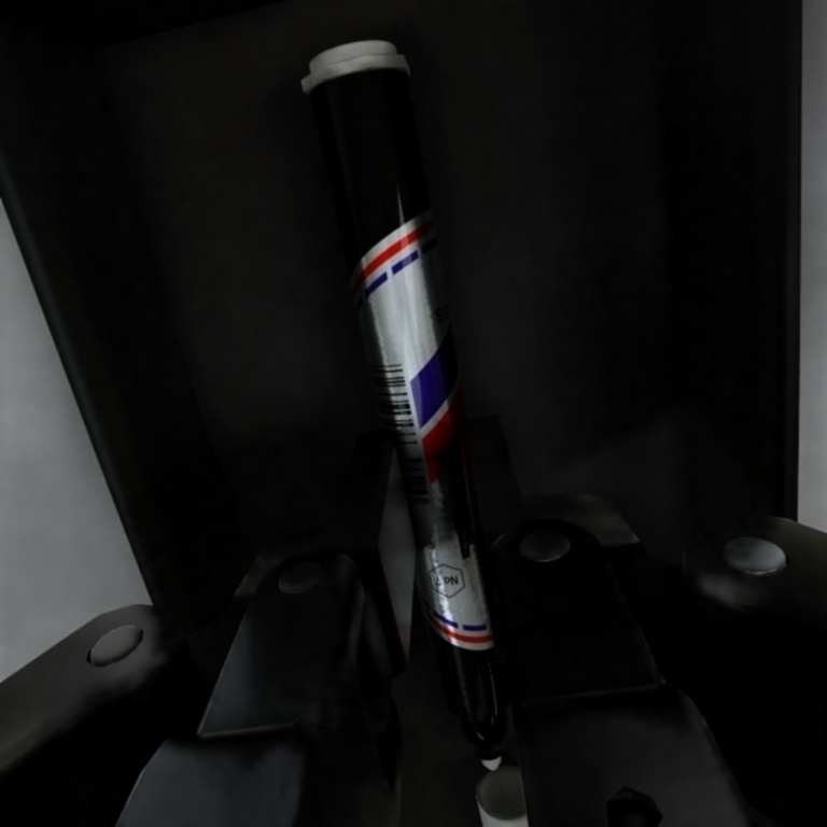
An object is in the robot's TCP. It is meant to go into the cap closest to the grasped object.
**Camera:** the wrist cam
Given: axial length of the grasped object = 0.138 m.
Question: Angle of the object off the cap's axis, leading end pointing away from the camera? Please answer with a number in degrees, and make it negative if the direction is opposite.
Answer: 0
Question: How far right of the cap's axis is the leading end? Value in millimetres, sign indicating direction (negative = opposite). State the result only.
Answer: -1.9
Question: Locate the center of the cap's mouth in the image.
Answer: x=506, y=789
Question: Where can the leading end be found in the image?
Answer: x=493, y=767
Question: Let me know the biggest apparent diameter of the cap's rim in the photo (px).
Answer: 53
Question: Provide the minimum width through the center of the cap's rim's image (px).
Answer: 49
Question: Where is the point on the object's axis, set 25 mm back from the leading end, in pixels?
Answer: x=475, y=676
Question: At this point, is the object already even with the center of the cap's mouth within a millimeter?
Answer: No
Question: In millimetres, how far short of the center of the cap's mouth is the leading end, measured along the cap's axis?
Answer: 7.1 mm
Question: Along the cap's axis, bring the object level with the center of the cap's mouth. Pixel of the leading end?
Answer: x=497, y=792
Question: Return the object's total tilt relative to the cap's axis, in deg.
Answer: 0
